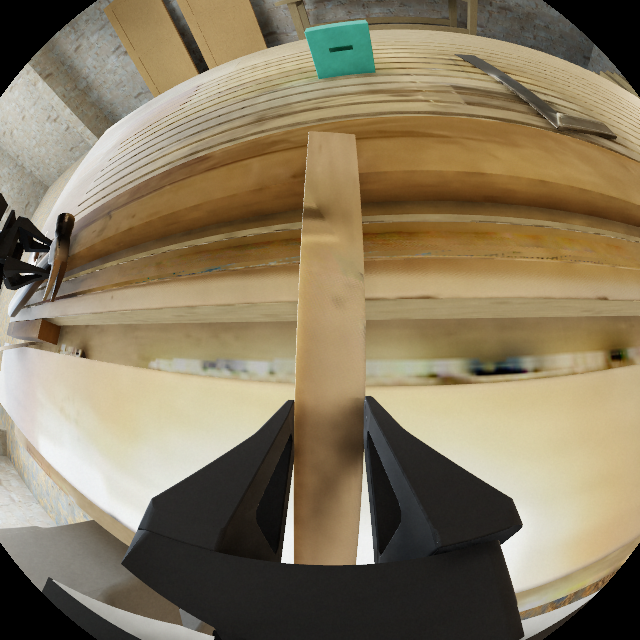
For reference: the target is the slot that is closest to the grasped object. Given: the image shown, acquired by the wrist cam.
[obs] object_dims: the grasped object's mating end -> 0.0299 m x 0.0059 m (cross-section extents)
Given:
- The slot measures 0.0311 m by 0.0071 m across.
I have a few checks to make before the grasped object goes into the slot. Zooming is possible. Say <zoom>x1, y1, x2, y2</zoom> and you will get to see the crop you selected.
<zoom>170, 10, 470, 310</zoom>
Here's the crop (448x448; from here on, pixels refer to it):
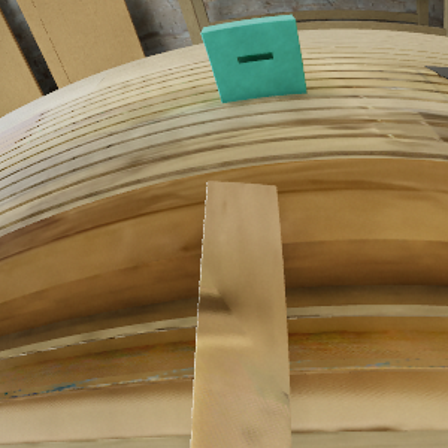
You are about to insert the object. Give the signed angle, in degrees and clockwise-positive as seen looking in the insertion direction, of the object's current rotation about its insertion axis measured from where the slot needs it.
+15°
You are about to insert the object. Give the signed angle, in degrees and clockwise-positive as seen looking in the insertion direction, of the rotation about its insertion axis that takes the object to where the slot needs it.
-15°
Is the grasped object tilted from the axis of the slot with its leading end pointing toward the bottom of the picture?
No
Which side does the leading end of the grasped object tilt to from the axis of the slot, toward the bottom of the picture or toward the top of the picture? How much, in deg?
Up, 5°
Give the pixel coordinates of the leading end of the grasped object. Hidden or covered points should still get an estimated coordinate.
x=241, y=187
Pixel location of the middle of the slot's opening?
x=255, y=57
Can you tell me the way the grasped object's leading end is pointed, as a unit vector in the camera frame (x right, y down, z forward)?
[0.02, -0.98, 0.22]
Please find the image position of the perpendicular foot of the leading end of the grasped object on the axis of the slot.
x=267, y=188
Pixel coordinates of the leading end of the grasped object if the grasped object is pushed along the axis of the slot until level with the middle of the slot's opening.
x=242, y=57
